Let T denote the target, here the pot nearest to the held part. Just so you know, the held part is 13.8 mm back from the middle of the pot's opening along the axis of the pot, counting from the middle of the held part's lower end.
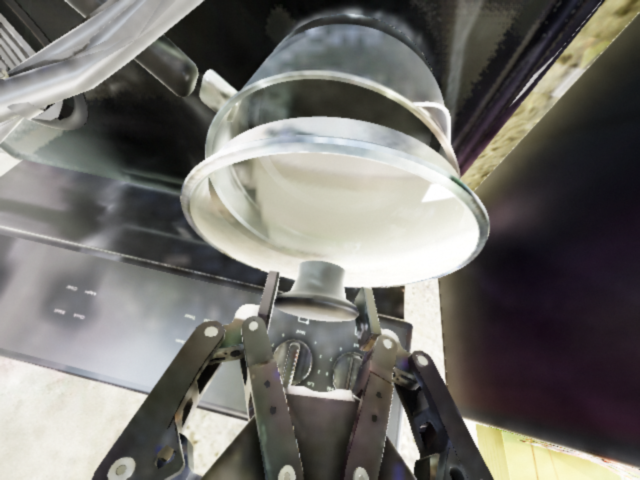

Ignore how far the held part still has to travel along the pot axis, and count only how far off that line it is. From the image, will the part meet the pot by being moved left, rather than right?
Yes

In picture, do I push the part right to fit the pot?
No

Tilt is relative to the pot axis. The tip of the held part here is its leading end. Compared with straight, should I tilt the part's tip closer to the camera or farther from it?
Farther from the camera.

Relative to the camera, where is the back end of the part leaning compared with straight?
Away from the camera

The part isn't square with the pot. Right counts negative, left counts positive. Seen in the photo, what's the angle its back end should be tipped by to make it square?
5°

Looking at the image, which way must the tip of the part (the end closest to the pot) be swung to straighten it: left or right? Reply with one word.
right

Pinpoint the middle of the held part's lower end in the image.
(329, 224)

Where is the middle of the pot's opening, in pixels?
(322, 209)

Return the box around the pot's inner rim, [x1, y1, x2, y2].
[207, 78, 455, 263]

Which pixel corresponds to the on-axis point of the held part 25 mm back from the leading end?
(326, 251)

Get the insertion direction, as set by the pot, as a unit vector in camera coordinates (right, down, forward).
[0.21, -0.83, 0.52]

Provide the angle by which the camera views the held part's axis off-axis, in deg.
59°

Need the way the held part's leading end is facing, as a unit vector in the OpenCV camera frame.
[0.13, -0.89, 0.44]

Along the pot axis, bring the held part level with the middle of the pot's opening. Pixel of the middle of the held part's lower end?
(332, 211)
